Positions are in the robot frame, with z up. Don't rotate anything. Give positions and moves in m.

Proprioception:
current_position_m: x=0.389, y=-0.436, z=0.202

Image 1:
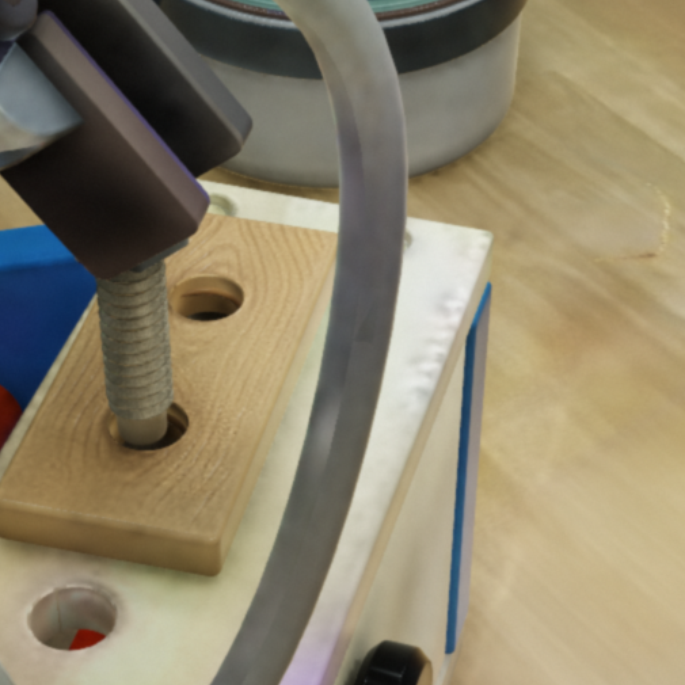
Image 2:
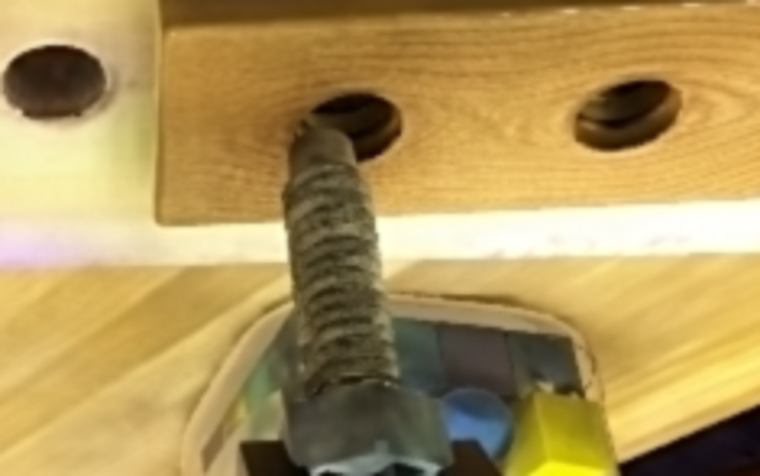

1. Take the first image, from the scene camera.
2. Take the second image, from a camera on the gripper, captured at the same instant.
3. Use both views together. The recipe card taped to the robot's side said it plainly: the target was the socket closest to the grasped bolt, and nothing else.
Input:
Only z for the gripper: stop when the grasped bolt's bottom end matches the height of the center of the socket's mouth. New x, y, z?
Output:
x=0.389, y=-0.436, z=0.200
